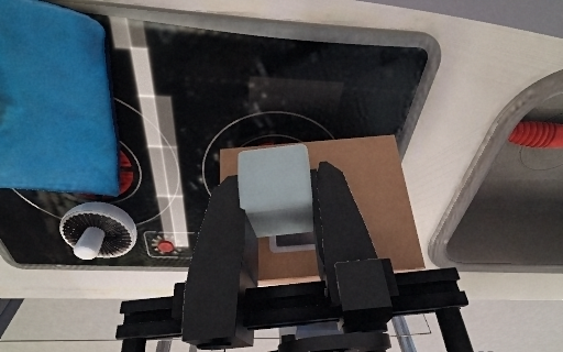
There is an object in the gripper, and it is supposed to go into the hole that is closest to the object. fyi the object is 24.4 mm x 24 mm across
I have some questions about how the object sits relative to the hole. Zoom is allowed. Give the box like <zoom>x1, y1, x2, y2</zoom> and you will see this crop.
<zoom>210, 150, 370, 310</zoom>
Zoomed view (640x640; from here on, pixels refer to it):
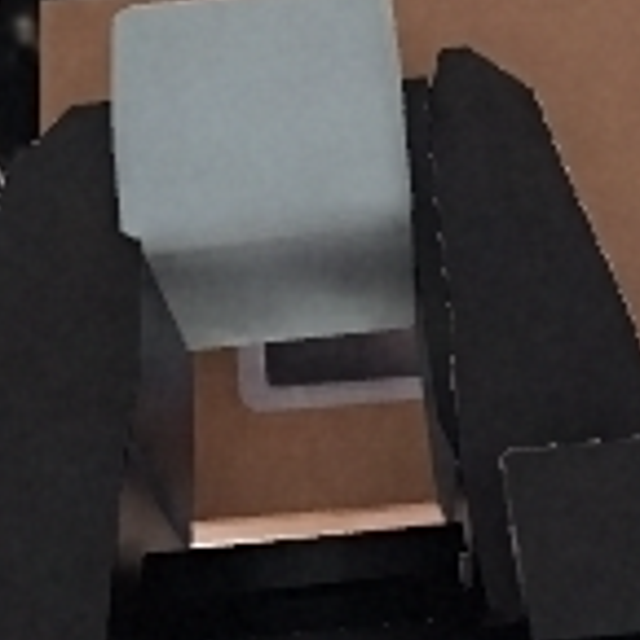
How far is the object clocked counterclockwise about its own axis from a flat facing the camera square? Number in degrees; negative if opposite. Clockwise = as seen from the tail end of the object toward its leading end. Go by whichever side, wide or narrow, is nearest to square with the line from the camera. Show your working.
Across its leading end, its midline runs from (163,241) to (409,215)
Square to the camera, that would run from (164,257) to (406,199)
So it's rolled about 8° clockwise
Answer: -8
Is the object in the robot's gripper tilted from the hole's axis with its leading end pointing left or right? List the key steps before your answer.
Leading end at (285,228)
20 mm back along its center line: (261,128)
If it were straight, that would be at (276,157)
The difference has a component of 15.0 px left
At about 11.9 px/mm, that's 15.0 / 11.9 = 1.3 mm
Its tail end leans asin(1.3 / 20) = 4° that way, so its leading end points right
Answer: right
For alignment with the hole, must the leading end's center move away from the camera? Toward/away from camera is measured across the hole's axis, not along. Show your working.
Leading end at (285,228), hole at (372,262)
Gap along the axis ≈ 27.2 mm
Pushed straight in, it lands at (294,298)
Its miss has a component of 34.9 px toward the camera
Scale that way ≈ 8.31 px/mm
Offset = 34.9 / 8.31 = 4.2 mm
Answer: yes
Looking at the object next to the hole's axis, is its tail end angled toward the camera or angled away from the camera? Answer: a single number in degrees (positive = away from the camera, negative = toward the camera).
8
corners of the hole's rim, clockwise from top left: (246,162), (476,143), (507,369), (261,389)
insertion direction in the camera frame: [0.04, 0.38, 0.92]
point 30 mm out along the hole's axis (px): (379,176)
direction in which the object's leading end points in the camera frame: [0.10, 0.51, 0.86]
